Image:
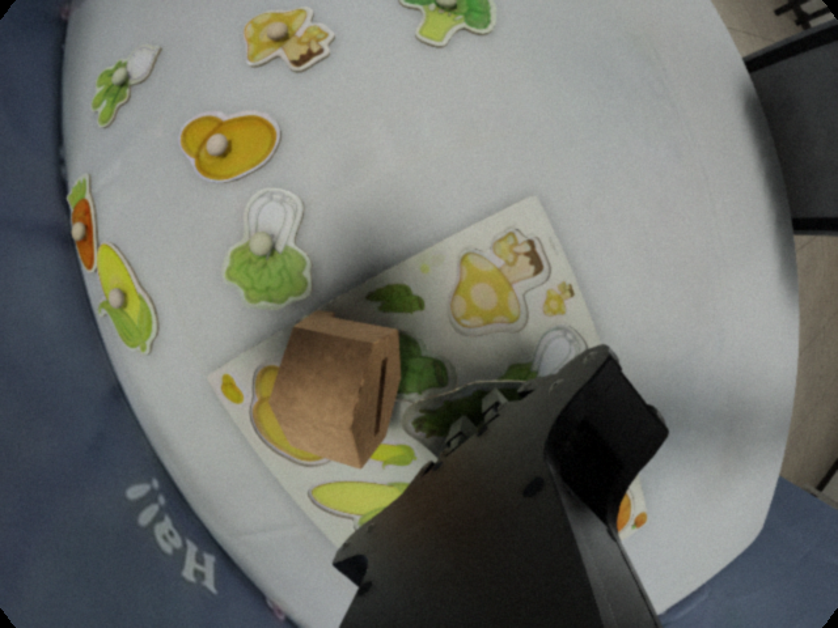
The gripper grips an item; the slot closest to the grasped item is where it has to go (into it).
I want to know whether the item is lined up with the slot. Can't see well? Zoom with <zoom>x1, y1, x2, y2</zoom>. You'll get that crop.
<zoom>330, 330, 520, 520</zoom>
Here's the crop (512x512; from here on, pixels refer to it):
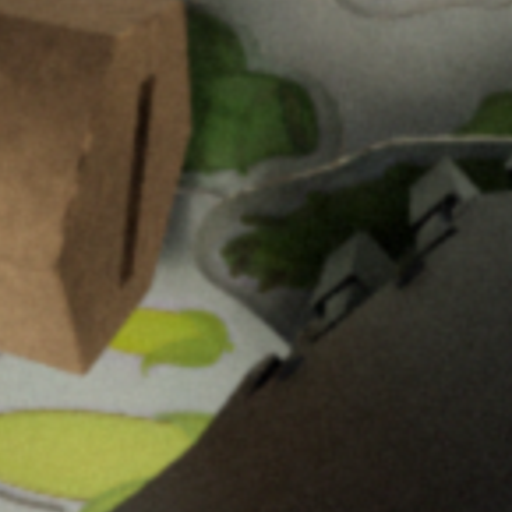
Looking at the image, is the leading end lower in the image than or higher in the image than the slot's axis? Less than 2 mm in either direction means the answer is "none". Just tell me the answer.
lower
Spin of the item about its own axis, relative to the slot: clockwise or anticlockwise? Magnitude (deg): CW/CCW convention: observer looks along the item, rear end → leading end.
clockwise, 7°
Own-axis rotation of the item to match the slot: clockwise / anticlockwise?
anticlockwise
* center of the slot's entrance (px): [136, 184]
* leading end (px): [194, 238]
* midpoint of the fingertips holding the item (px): [423, 247]
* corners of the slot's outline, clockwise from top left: [140, 83], [155, 72], [133, 273], [118, 291]
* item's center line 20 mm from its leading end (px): [318, 263]
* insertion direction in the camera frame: [-0.96, -0.16, 0.21]
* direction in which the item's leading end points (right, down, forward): [-0.97, -0.14, 0.21]
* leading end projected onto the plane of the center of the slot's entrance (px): [125, 222]
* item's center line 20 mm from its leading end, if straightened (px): [318, 266]
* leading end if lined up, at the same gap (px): [205, 200]
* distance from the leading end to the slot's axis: 6.5 mm
